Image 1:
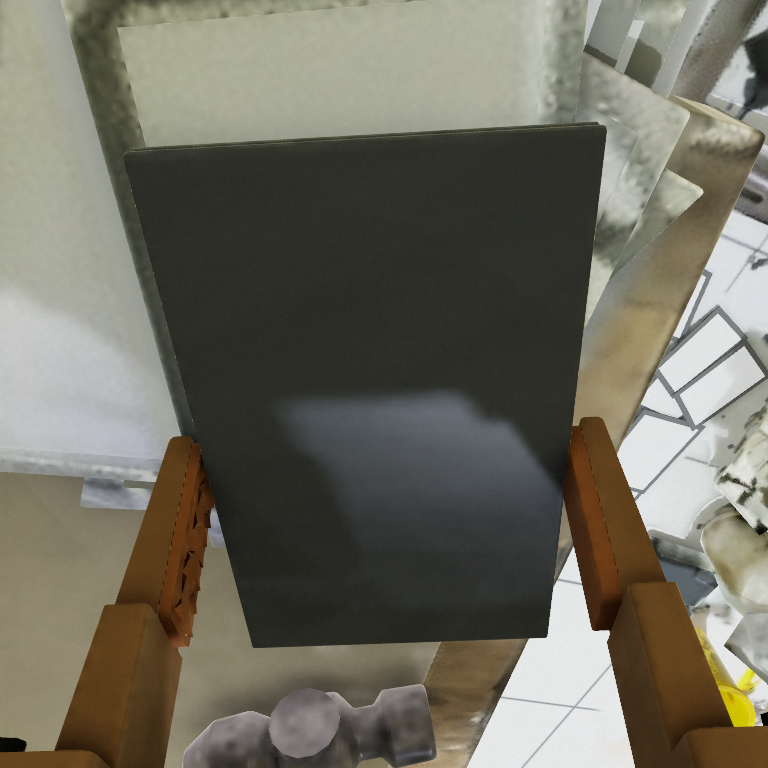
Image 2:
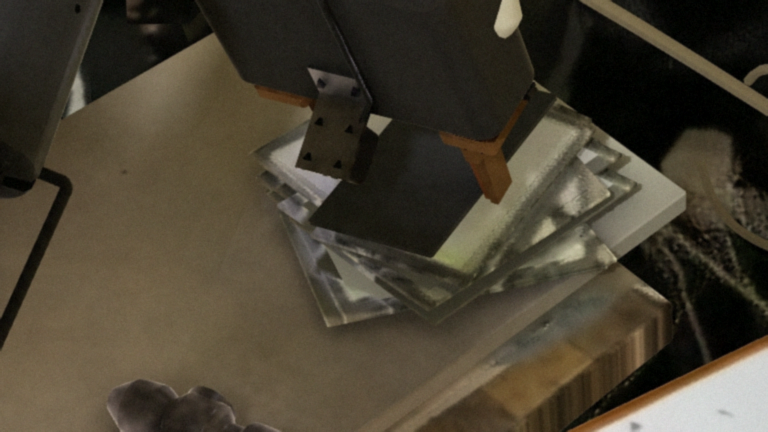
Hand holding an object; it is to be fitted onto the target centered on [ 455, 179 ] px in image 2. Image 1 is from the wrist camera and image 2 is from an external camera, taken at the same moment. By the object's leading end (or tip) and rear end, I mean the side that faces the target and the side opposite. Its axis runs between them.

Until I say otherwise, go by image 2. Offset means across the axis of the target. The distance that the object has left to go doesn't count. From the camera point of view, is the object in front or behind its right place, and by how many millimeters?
In front, 13 mm

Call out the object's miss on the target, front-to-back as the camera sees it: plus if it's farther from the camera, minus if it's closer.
-13 mm

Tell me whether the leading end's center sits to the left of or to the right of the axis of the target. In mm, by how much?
left, 9 mm

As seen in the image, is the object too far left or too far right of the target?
Too far left

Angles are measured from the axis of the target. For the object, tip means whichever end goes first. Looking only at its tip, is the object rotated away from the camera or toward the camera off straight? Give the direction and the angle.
Toward the camera, 3°

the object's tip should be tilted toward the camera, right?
no

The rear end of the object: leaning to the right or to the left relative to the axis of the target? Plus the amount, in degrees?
left, 7°

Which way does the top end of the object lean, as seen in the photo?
Left
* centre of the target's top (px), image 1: (363, 306)
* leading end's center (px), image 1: (385, 443)
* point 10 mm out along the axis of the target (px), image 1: (369, 331)
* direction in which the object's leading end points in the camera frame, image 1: [0.00, -0.59, 0.81]
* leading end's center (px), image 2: (434, 161)
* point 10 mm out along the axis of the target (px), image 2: (453, 163)
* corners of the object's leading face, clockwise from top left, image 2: (437, 70), (558, 98), (432, 258), (308, 224)
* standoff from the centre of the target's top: 25 mm
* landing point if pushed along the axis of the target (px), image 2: (438, 199)
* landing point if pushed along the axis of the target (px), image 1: (369, 370)
